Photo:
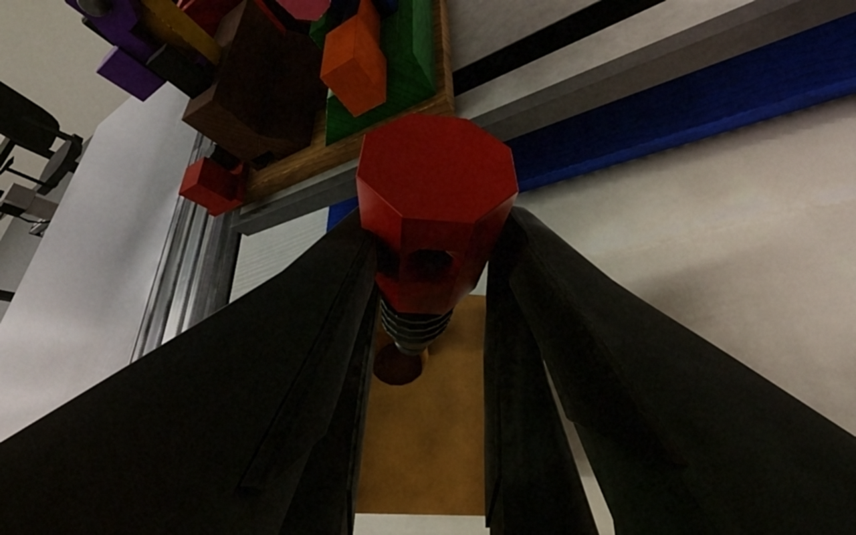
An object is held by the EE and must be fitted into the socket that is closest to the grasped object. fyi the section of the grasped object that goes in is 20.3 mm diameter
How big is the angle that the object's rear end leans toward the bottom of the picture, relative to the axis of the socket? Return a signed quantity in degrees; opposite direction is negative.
-8.4
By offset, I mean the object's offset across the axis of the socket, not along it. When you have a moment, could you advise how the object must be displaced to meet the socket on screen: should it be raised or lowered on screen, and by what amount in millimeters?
Lowered, 4.5 mm
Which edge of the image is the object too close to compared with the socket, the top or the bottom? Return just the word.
top
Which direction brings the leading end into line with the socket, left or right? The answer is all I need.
left
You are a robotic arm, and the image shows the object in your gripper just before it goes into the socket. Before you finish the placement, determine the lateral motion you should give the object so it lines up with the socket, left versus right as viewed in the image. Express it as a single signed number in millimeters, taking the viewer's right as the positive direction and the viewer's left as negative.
-4.6 mm
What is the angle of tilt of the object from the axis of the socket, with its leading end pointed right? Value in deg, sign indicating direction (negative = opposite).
-0.8
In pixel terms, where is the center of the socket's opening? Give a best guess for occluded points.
(398, 353)
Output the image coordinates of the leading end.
(411, 339)
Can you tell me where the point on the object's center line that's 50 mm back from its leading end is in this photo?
(423, 259)
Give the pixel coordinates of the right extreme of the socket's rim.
(428, 353)
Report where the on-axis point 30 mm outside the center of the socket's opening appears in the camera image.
(398, 333)
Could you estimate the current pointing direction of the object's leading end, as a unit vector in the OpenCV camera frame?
[-0.10, 0.54, 0.83]
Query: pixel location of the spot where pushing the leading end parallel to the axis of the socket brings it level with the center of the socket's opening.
(411, 340)
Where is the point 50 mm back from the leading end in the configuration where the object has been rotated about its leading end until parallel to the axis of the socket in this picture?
(420, 288)
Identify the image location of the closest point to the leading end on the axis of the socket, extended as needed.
(398, 352)
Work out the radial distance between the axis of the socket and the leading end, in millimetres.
6.4 mm
